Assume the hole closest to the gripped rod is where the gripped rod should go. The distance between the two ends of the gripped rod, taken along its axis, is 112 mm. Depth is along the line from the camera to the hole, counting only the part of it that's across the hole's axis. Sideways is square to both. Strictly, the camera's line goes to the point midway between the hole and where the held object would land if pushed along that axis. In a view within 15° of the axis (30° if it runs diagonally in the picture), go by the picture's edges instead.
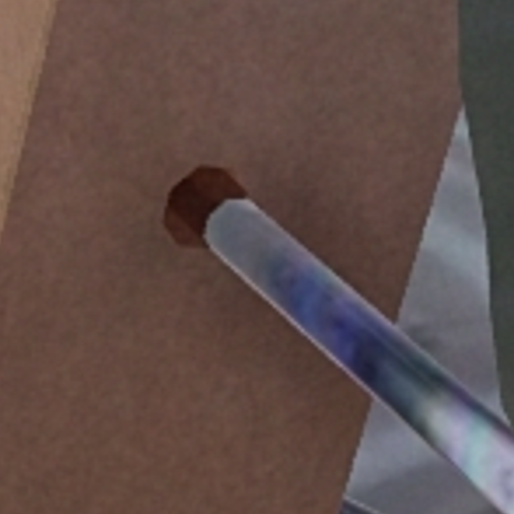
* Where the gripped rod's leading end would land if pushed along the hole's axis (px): (220, 215)
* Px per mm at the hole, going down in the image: 13.2
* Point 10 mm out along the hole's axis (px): (266, 265)
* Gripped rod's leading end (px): (230, 225)
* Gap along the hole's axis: 1.6 mm
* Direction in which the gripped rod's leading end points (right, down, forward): [-0.50, -0.44, 0.75]
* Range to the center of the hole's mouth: 20.4 cm
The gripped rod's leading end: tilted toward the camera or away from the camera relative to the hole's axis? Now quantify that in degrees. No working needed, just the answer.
Toward, 5°
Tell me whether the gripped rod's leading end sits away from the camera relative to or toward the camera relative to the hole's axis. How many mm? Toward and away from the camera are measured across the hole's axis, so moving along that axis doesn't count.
Away, 1.7 mm
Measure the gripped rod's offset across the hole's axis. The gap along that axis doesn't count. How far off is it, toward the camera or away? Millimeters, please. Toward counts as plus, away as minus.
-1.7 mm
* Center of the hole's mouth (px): (205, 206)
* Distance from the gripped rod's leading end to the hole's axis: 1.8 mm
